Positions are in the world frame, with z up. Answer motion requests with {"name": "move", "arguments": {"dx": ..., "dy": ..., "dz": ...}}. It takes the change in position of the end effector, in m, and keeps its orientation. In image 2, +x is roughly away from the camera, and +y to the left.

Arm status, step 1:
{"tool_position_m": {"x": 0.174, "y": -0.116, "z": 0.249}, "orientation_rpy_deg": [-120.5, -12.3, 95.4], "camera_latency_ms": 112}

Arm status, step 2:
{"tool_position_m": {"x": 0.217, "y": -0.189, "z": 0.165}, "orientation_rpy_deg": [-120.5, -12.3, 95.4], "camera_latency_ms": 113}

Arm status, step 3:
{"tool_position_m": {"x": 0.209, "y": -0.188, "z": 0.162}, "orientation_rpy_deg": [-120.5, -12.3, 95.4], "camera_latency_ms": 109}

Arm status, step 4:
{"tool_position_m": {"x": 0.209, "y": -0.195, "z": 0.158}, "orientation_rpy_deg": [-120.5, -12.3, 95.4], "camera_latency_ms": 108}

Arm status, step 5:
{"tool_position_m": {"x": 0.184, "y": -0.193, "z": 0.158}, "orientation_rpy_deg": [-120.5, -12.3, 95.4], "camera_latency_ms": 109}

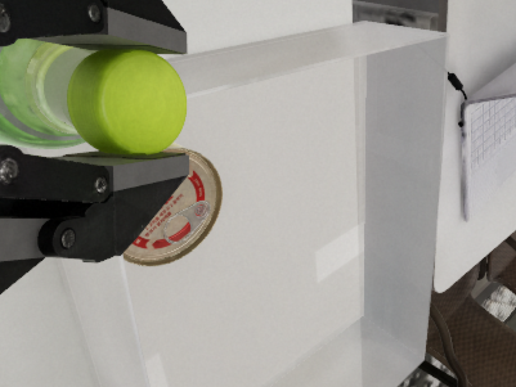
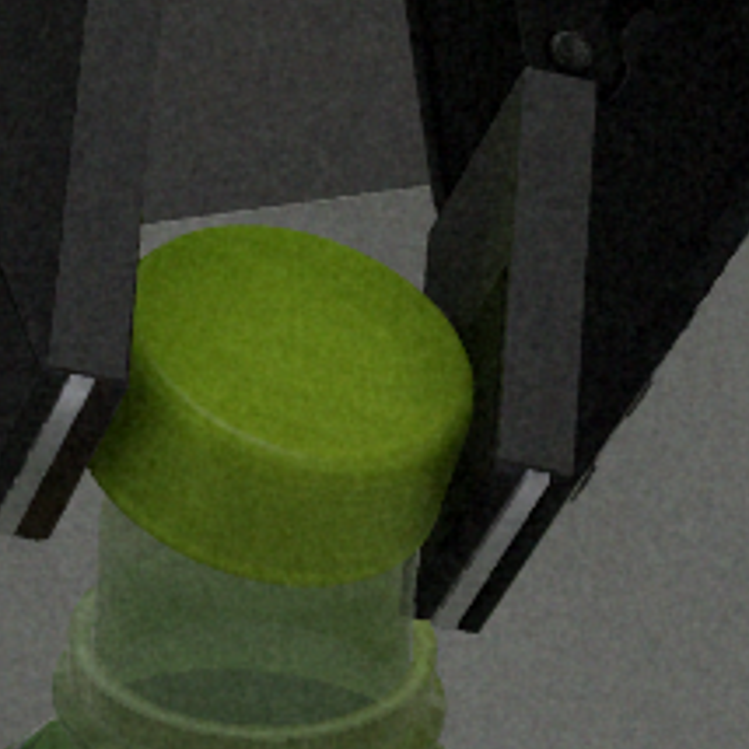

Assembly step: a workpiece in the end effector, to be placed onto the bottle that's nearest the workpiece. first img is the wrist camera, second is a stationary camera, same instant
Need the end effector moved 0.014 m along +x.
{"name": "move", "arguments": {"dx": 0.014, "dy": 0.000, "dz": 0.000}}
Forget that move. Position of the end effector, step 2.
{"x": 0.217, "y": -0.189, "z": 0.165}
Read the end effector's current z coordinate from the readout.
0.158
